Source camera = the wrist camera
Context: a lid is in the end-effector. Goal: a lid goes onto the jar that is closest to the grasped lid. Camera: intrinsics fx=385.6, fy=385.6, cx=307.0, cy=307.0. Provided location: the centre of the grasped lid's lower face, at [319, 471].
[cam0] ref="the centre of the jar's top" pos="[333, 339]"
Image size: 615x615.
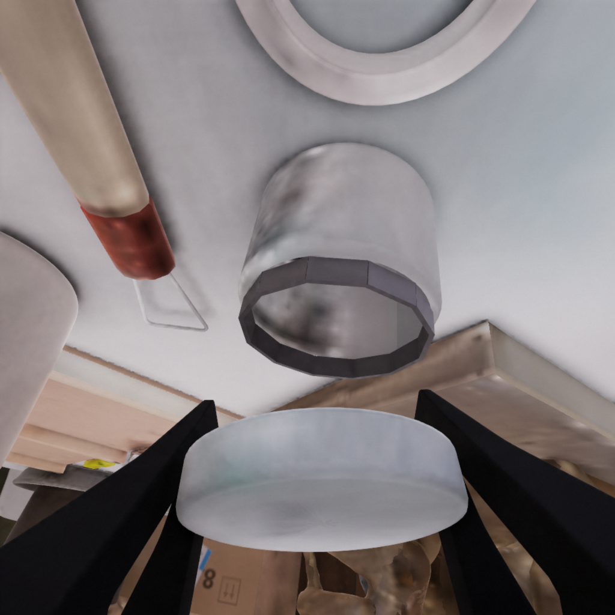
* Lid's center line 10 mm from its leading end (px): [321, 519]
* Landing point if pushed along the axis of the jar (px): [333, 337]
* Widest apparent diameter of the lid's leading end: 271 px
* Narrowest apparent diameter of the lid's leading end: 102 px

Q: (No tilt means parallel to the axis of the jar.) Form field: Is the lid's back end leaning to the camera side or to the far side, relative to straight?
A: The back end leans 8° to the camera side.

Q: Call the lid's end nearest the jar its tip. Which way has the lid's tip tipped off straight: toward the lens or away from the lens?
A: Away from the lens, by 8°.
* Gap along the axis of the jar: 35.5 mm

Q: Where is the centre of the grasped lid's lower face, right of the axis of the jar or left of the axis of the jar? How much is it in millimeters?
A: Left, 0.1 mm
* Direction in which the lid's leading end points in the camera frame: [-0.02, -0.74, 0.68]
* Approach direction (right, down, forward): [0.12, -0.82, 0.56]
